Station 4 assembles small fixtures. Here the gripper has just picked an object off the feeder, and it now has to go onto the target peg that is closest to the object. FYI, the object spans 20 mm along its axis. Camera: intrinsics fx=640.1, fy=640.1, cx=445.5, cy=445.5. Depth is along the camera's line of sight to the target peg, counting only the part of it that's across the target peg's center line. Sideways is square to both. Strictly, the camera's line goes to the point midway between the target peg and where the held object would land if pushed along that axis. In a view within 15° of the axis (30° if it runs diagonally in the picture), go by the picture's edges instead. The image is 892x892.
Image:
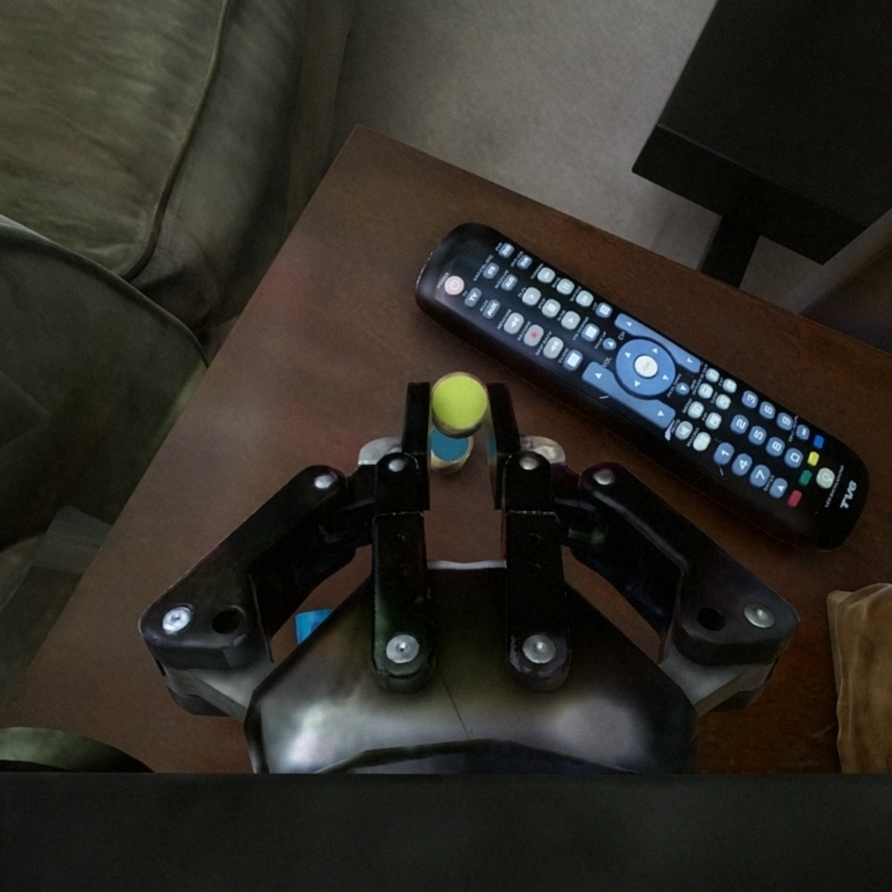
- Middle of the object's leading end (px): (458, 412)
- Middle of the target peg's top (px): (450, 439)
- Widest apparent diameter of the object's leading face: 55 px
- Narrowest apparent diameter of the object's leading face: 53 px
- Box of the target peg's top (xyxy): [428, 417, 473, 461]
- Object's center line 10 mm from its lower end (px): (458, 406)
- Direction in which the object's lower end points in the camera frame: [0.00, 0.15, 0.99]
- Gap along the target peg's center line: 34.9 mm
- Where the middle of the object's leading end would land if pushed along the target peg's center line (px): (444, 444)
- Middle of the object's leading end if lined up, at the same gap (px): (465, 406)
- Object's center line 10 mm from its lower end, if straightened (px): (462, 401)

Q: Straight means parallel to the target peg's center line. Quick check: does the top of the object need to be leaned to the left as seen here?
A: No.

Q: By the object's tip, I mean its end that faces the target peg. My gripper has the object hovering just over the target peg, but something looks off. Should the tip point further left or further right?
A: Further left.

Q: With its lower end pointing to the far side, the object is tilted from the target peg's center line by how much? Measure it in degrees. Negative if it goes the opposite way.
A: +11.9

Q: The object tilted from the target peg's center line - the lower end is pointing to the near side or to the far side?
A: Far side

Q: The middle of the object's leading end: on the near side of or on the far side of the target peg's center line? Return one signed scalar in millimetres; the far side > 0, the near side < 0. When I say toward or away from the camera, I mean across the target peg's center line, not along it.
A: -3.0

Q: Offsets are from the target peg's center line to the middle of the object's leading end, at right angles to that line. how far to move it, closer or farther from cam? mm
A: farther, 3.0 mm
